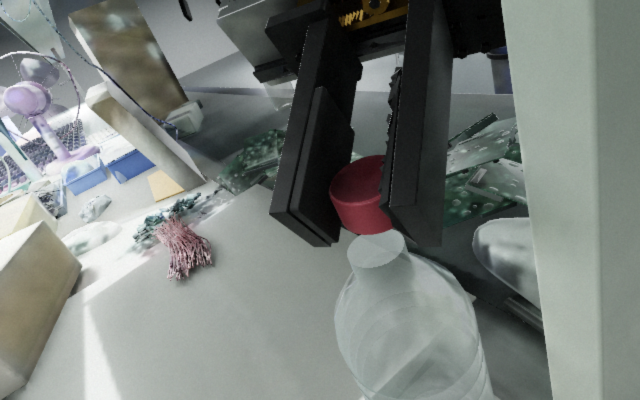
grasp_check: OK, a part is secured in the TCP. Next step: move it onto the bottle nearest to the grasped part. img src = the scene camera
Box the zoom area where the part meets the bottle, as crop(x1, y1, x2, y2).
crop(300, 130, 460, 290)
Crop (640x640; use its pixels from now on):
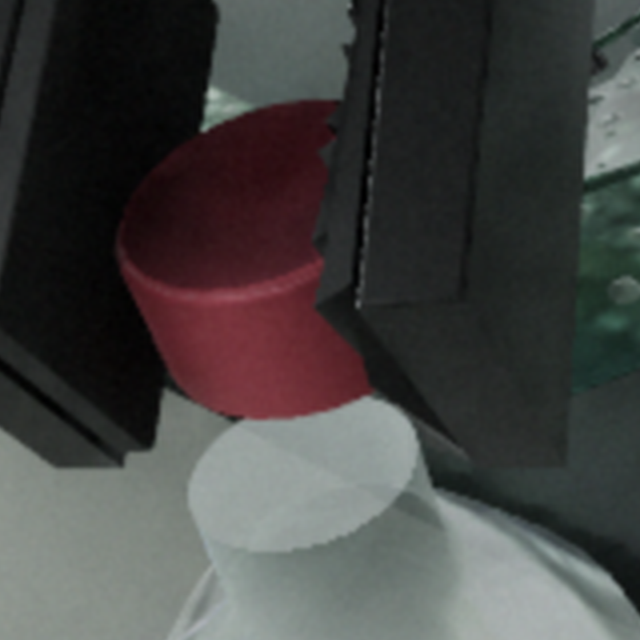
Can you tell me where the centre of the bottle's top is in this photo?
(300, 467)
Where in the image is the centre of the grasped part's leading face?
(311, 317)
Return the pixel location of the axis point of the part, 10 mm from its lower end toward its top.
(274, 227)
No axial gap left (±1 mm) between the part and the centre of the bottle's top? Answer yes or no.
no
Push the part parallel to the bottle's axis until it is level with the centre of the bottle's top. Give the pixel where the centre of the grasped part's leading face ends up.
(366, 480)
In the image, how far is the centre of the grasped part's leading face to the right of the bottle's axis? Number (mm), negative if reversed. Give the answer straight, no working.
5.3
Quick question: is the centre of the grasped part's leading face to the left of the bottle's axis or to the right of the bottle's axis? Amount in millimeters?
right, 5.3 mm
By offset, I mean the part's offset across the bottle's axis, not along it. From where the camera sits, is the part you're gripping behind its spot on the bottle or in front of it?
In front
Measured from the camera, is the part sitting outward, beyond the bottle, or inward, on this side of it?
Inward
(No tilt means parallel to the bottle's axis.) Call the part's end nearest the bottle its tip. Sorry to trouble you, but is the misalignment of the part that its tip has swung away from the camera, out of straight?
Yes
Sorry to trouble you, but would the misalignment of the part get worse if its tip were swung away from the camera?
Yes
